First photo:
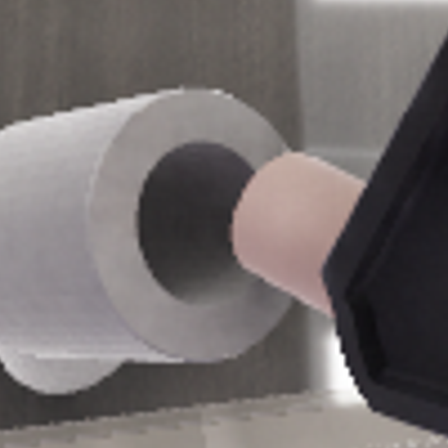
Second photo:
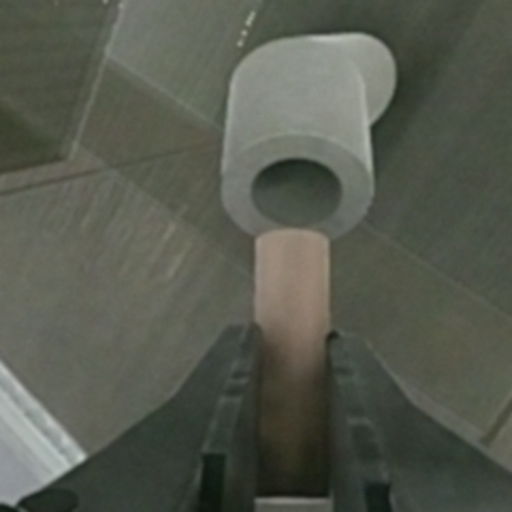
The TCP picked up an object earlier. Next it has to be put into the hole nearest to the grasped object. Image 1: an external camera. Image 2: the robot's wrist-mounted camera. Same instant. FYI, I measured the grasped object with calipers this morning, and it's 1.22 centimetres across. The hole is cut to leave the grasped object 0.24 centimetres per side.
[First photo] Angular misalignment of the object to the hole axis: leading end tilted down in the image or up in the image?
up

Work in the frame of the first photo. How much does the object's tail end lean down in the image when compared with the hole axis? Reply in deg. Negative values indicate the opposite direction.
24.6

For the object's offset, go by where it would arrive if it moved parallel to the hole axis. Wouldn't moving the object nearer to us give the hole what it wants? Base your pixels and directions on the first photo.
No

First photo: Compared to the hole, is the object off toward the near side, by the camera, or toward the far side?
Toward the near side, 0.8 mm.

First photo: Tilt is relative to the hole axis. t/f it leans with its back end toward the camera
false

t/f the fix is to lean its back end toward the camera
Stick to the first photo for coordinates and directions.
true
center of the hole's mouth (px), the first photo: (206, 223)
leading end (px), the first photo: (280, 213)
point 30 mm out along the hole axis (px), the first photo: (411, 205)
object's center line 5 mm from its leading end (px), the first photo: (317, 232)
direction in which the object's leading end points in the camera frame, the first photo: [-0.70, -0.33, 0.63]
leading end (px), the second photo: (292, 241)
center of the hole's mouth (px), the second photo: (296, 193)
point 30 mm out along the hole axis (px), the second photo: (295, 319)
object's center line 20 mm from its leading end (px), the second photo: (291, 355)
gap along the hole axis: 12.9 mm
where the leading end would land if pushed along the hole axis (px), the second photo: (293, 191)
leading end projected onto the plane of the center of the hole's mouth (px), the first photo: (200, 220)
